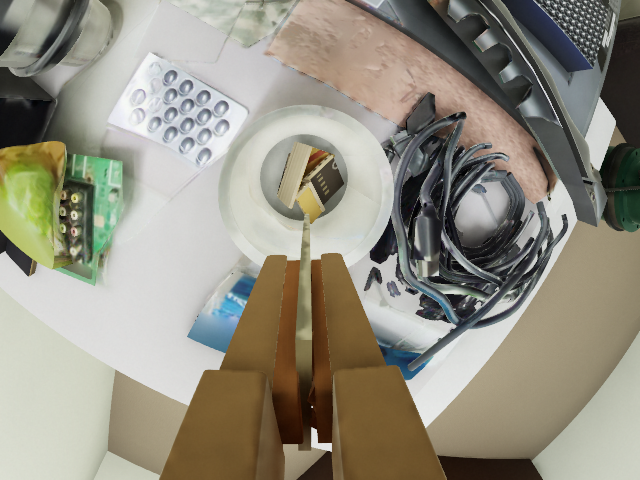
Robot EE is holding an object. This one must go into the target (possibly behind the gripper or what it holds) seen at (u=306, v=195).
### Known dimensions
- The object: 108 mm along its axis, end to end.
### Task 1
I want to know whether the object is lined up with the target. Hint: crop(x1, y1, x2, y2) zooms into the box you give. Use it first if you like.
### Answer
crop(130, 50, 480, 400)
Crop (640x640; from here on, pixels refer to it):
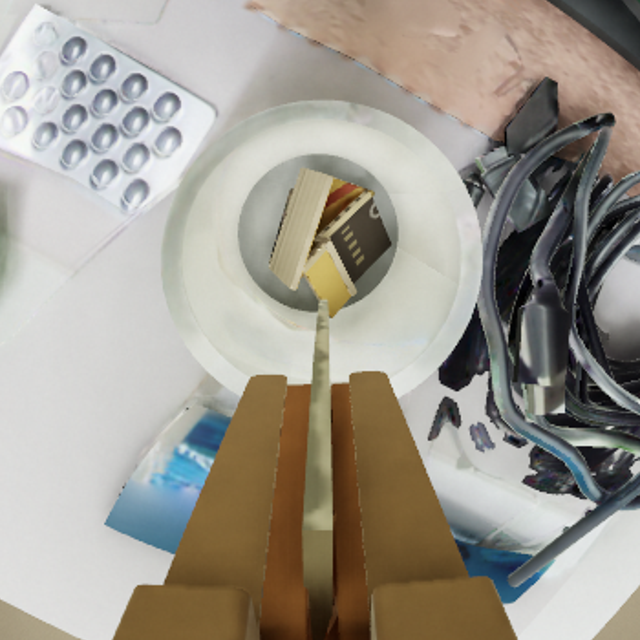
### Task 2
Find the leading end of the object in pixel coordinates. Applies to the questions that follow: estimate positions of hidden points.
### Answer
(323, 301)
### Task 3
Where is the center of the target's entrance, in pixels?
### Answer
(322, 265)
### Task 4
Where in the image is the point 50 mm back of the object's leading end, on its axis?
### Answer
(322, 363)
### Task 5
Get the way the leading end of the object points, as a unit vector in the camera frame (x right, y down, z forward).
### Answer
[-0.04, -0.28, 0.96]
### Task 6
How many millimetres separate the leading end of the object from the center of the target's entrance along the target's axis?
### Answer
Hard to tell from nearly end-on: probably 0 to 11 mm. A look from the side would settle it.
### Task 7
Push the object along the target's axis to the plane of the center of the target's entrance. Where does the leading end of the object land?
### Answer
(323, 298)
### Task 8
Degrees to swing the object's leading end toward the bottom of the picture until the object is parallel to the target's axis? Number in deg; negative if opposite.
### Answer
-1
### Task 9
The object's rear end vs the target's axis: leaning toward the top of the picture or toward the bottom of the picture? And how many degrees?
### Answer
up, 1°
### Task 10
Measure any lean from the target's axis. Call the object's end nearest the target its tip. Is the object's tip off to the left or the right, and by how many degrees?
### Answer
The right, 2°
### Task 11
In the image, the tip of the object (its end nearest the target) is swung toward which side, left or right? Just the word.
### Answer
right
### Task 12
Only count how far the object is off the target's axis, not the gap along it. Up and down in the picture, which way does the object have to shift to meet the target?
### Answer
Up
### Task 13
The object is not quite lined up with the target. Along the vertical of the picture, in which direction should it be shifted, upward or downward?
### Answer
Upward
